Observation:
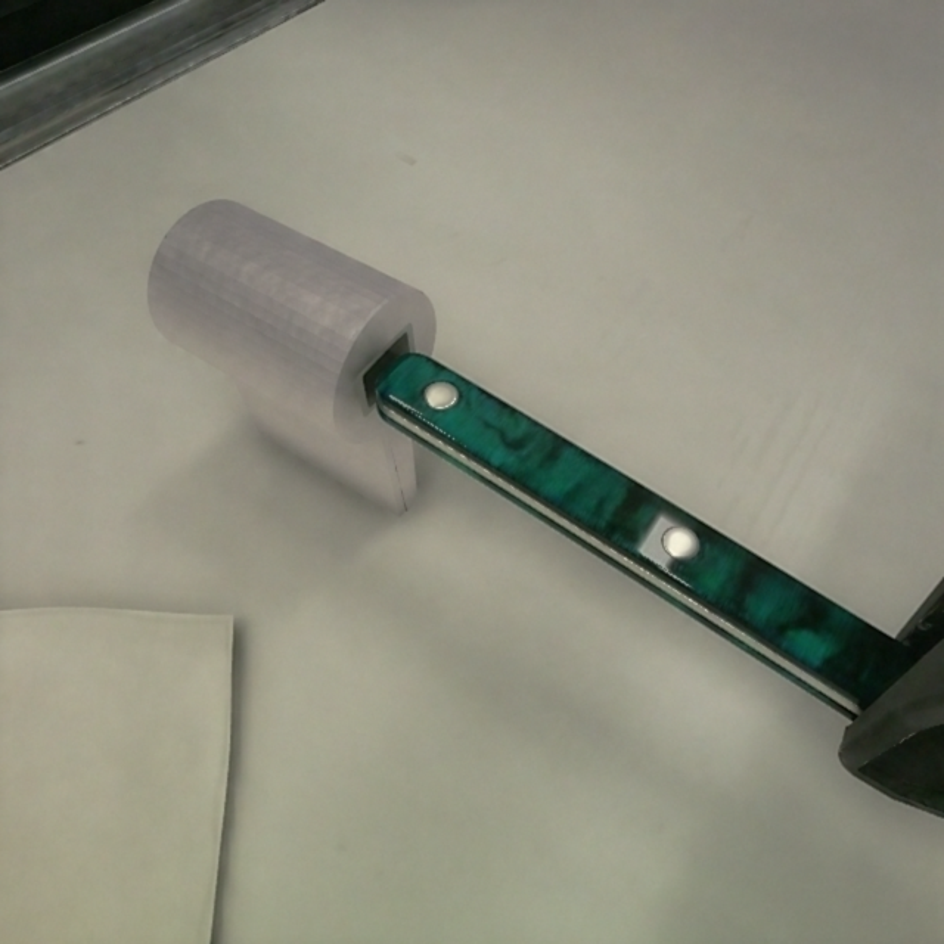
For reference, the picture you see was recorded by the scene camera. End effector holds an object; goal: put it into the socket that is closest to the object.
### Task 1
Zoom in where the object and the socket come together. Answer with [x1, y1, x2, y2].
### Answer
[260, 260, 570, 570]
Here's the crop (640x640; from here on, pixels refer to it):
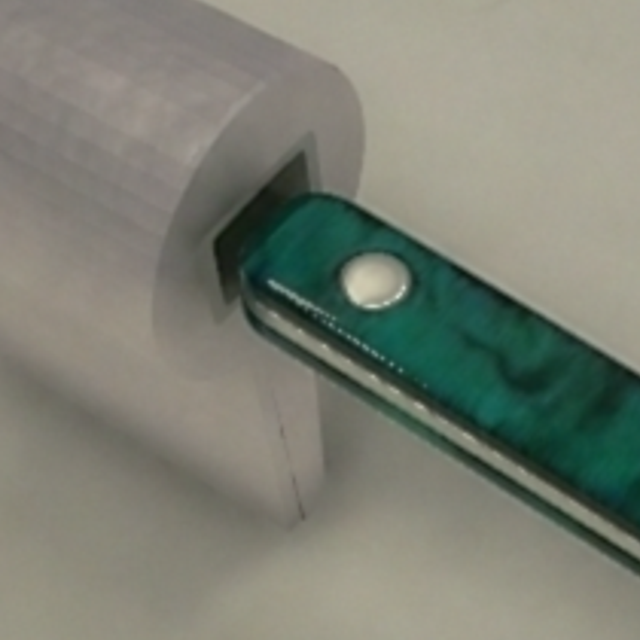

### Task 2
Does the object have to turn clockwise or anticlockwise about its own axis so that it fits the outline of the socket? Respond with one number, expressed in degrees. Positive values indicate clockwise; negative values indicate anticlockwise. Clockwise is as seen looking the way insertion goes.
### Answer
0

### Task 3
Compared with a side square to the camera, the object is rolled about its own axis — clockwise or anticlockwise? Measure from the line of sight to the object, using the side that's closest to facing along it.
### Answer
Clockwise

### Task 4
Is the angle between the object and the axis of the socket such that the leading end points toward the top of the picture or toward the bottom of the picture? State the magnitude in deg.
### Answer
Up, 4°

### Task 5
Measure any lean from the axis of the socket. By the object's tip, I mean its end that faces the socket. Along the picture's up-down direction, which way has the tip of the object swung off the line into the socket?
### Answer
Upward

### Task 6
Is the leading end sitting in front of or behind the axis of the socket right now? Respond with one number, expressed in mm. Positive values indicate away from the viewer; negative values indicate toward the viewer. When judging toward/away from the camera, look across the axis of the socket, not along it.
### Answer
-1

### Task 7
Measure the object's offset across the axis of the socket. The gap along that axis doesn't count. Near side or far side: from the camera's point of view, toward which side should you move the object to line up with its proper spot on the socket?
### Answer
Far side

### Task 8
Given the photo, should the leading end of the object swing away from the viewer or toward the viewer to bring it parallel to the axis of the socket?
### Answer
Away
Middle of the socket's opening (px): (264, 228)
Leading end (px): (262, 242)
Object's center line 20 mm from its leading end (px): (451, 361)
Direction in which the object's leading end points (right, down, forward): [-0.81, -0.52, 0.26]
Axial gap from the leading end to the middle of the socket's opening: 1 mm
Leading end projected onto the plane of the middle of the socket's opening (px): (251, 237)
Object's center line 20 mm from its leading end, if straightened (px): (454, 345)
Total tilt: 5°
